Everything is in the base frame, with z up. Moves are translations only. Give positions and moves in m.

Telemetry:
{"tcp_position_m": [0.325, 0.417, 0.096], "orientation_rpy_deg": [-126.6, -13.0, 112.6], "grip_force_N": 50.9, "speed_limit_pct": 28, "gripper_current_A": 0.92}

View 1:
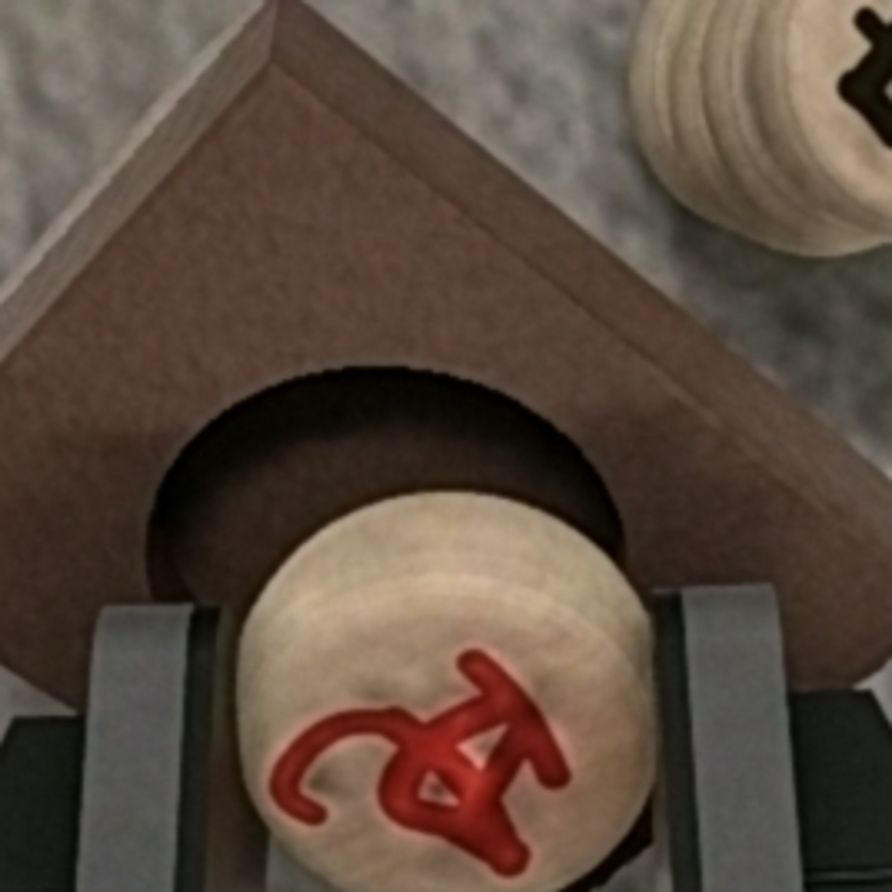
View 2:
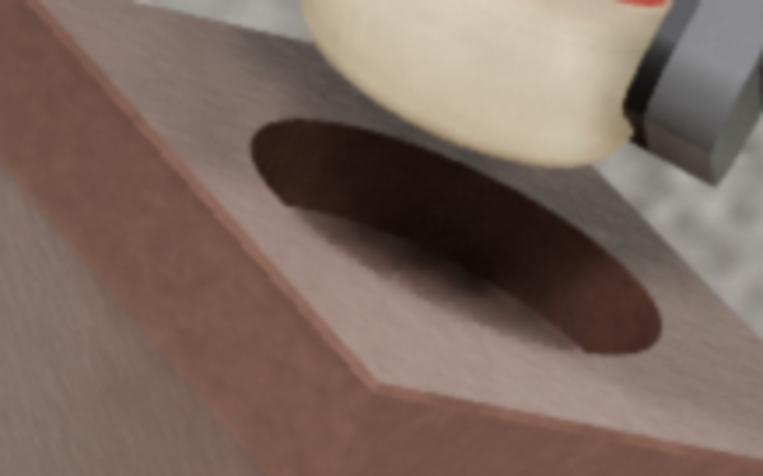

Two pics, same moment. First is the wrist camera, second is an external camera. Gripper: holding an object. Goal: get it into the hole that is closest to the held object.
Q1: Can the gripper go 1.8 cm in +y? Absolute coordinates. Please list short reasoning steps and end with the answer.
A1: Now at [0.325, 0.417, 0.096]
Move by [0.000, 0.018, 0.000]
x: 0.325 + 0.000 = 0.325
y: 0.417 + 0.018 = 0.435
z: 0.096 + 0.000 = 0.096
So: [0.325, 0.435, 0.096]
